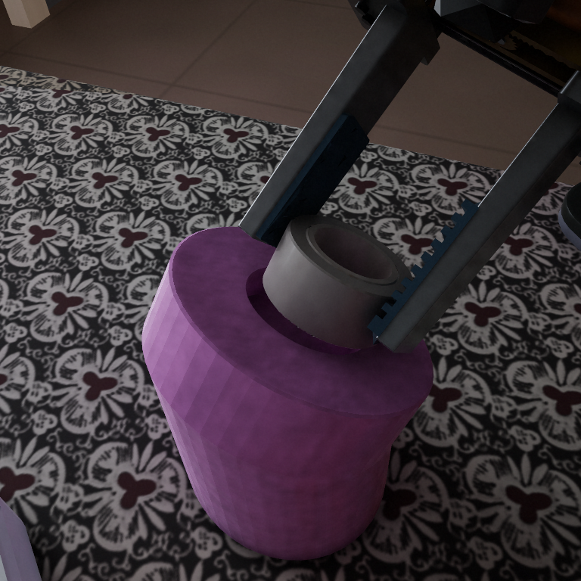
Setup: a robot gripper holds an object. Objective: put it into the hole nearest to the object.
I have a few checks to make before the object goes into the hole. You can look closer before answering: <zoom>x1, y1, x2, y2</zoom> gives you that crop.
<zoom>180, 140, 470, 430</zoom>
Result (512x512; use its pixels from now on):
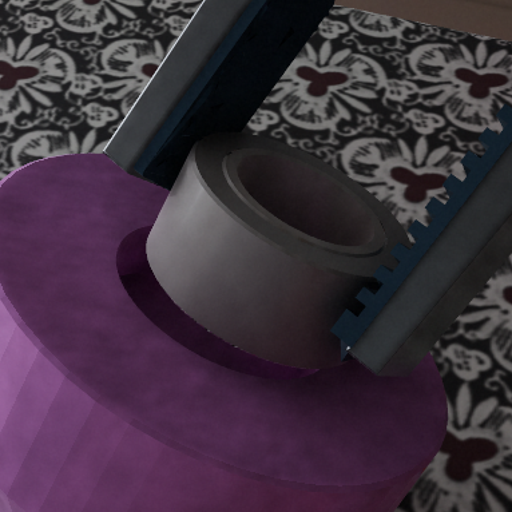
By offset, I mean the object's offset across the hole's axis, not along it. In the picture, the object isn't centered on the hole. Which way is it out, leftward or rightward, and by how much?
Rightward, 3.6 mm
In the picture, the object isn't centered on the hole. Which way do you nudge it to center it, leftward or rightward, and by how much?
Leftward, 3.6 mm
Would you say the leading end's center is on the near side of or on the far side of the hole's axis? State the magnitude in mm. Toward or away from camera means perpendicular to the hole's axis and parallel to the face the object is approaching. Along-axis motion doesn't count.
1.2 mm to the near side
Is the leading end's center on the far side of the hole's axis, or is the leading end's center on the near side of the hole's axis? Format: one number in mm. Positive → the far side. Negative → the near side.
-1.2
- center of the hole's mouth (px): [225, 297]
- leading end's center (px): [254, 289]
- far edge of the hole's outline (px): [252, 251]
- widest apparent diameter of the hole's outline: 237 px
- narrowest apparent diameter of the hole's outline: 117 px
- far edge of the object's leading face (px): [278, 245]
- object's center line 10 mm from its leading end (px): [281, 242]
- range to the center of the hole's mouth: 19.1 cm
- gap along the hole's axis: 4.6 mm
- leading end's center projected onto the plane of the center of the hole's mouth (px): [242, 310]
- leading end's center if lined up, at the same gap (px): [237, 276]
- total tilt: 0 degrees
